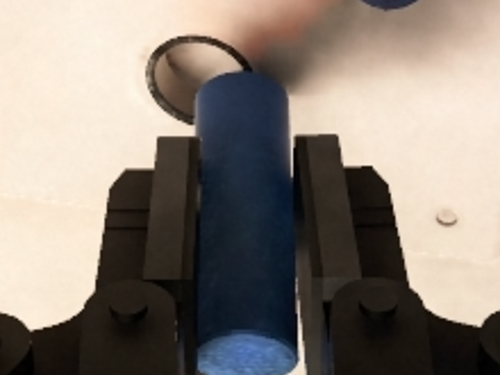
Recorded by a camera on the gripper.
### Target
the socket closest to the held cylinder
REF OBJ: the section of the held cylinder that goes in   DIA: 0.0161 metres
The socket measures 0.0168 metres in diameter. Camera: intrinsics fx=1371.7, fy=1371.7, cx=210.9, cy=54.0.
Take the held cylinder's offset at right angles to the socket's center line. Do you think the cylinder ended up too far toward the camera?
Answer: Yes
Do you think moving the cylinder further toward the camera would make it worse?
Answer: Yes
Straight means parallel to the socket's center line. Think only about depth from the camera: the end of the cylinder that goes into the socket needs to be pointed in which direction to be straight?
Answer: Away from the camera
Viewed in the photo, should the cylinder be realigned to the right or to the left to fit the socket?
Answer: Left
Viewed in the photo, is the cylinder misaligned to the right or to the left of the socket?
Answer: Right
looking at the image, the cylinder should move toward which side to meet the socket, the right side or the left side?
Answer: the left side
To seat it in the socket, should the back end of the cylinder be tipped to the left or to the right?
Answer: left
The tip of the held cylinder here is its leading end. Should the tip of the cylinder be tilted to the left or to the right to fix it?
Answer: The tip should be tilted to the right.
